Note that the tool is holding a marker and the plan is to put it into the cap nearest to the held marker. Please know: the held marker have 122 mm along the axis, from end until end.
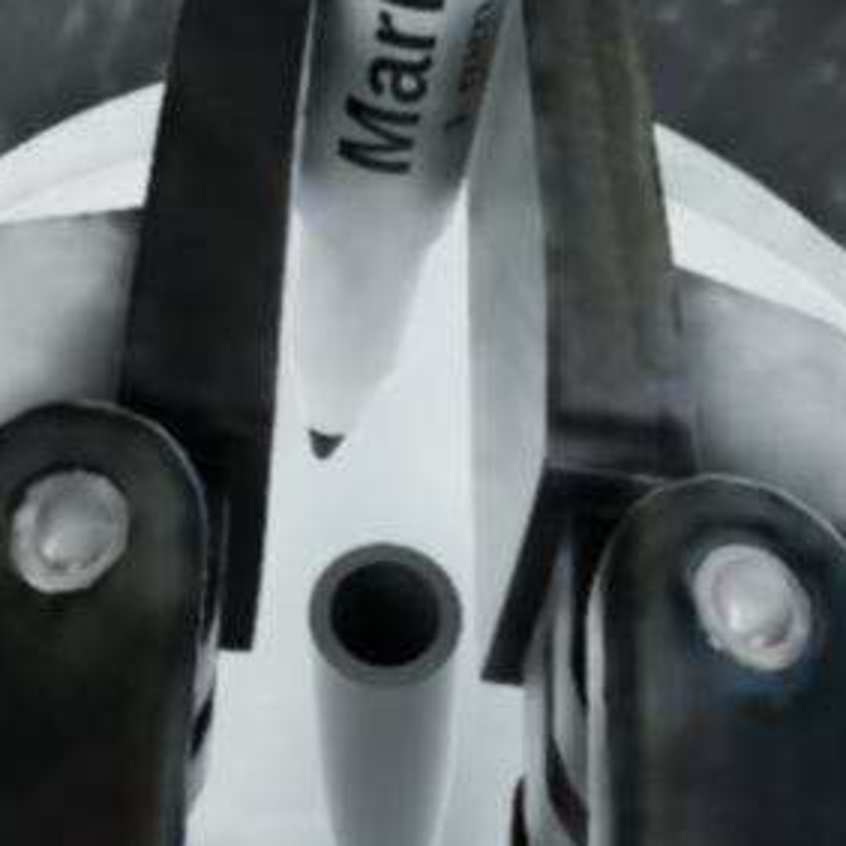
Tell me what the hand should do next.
Tilt the marker's tail end 6° left and 7° farther from the camera, pivoting on its leading end. Move the marker 5 mm right and 3 mm farther from the camera. Then push it straight in.
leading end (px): (322, 453)
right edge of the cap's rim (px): (441, 613)
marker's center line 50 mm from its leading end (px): (402, 37)
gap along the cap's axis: 27 mm
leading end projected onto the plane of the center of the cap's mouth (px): (327, 651)
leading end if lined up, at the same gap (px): (385, 414)
